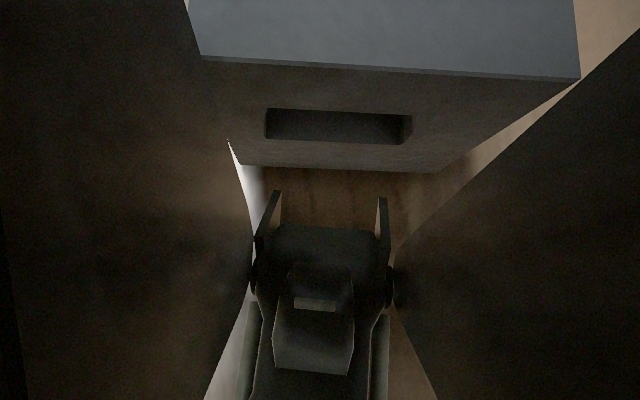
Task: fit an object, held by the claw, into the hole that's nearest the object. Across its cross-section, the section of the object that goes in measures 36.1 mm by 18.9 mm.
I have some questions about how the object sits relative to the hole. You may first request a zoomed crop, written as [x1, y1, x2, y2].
[120, 10, 510, 400]
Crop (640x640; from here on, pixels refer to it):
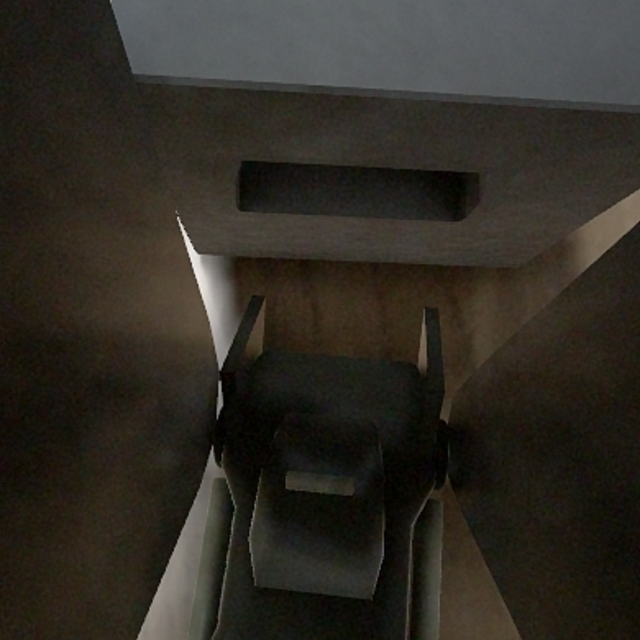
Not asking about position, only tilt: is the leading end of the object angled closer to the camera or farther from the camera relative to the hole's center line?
Farther
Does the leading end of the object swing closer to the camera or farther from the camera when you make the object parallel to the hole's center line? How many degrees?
Closer, 9°
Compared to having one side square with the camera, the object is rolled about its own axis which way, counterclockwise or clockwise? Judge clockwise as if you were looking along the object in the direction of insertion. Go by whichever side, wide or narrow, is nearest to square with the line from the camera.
Counterclockwise
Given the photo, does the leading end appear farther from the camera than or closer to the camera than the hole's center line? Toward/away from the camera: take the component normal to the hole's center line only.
Farther
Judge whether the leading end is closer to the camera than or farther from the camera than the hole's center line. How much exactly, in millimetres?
Farther, 11.4 mm
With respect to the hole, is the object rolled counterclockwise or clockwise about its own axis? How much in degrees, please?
Counterclockwise, 9°
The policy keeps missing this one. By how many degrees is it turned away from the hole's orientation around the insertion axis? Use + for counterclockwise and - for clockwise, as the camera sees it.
9°
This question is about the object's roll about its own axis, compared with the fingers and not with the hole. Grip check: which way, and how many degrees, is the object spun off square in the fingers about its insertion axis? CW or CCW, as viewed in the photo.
CCW 9°
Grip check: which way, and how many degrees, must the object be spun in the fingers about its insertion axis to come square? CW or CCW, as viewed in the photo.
CW 9°
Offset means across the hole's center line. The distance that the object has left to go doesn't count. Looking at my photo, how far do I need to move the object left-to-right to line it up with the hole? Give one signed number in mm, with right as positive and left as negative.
+2.1 mm
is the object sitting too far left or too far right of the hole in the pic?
too far left
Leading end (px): (343, 300)
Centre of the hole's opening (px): (358, 194)
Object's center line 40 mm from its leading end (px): (317, 560)
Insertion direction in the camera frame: [0.02, -0.98, 0.18]
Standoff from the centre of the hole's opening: 14.1 mm
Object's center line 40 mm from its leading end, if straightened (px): (339, 555)
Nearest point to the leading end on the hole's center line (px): (357, 285)
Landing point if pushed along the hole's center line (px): (345, 219)
